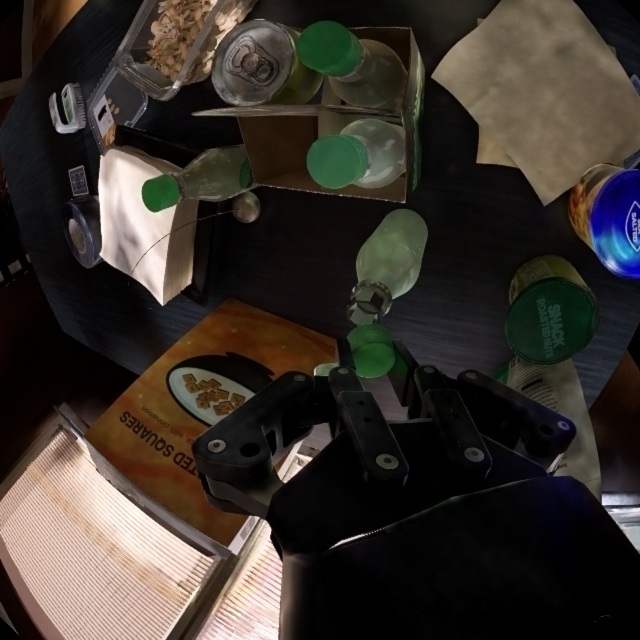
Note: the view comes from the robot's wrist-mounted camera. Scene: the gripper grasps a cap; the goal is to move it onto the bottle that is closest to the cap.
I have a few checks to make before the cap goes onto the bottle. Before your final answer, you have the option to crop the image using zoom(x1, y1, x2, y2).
zoom(300, 290, 430, 420)
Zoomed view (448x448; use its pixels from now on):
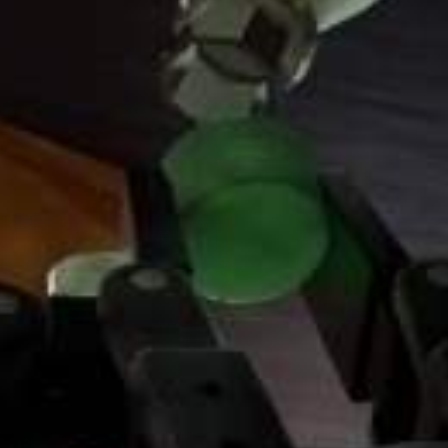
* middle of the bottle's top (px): (217, 87)
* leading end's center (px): (233, 175)
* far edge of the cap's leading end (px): (209, 234)
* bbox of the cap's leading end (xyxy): [157, 110, 308, 235]
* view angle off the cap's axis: 37 deg
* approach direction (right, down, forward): [0.38, -0.54, 0.75]
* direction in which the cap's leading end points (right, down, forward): [-0.03, -0.53, 0.85]
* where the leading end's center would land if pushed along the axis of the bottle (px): (241, 156)
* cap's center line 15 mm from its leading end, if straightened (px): (207, 233)
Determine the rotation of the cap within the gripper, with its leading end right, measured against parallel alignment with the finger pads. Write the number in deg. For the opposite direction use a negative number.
-1
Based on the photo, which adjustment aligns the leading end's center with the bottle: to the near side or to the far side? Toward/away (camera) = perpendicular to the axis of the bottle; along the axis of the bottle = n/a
near side
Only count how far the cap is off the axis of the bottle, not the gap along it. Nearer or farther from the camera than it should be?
farther
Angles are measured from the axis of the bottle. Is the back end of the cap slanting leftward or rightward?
It slants rightward.
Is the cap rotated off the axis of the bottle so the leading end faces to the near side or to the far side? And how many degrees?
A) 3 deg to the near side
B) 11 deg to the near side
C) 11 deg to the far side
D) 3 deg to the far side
C
